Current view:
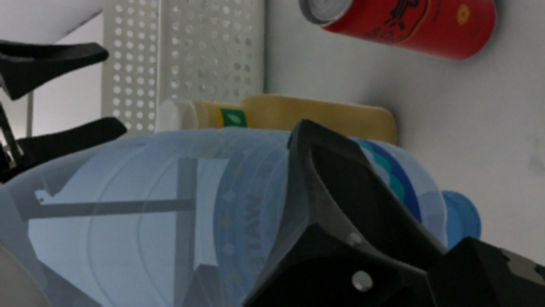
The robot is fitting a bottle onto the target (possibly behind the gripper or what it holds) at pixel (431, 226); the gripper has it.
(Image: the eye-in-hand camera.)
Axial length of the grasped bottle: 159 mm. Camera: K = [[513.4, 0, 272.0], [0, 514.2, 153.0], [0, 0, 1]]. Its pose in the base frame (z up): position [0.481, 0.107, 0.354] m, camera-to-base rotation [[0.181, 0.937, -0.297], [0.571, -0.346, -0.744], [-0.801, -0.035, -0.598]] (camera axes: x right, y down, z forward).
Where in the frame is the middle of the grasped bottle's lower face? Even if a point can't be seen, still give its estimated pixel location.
(386, 222)
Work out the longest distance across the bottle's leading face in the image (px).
145 px
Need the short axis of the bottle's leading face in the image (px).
114 px
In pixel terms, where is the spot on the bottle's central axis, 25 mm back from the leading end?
(343, 225)
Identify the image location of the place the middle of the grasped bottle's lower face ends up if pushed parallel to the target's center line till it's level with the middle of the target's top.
(436, 218)
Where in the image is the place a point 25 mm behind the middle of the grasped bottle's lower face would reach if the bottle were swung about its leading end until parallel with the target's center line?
(340, 225)
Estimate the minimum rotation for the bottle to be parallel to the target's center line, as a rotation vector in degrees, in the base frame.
[3, -1, 0]
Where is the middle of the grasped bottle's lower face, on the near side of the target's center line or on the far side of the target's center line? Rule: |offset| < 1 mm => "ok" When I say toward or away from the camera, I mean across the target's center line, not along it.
near side
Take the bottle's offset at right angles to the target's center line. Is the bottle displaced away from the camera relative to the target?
No
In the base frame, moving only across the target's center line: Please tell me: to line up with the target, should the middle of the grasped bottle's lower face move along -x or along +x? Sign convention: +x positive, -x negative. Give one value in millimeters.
2.7
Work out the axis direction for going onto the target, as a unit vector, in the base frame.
[0.00, 0.00, -1.00]
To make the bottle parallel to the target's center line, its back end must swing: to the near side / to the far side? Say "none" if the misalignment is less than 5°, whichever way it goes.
none
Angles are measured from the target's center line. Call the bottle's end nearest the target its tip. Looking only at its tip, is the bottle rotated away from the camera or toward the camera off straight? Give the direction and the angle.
Away from the camera, 3°
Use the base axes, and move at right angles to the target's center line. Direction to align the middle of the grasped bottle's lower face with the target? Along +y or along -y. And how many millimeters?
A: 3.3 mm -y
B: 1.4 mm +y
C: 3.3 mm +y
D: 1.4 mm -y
A
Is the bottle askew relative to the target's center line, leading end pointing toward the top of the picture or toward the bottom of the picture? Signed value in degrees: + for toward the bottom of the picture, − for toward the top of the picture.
0
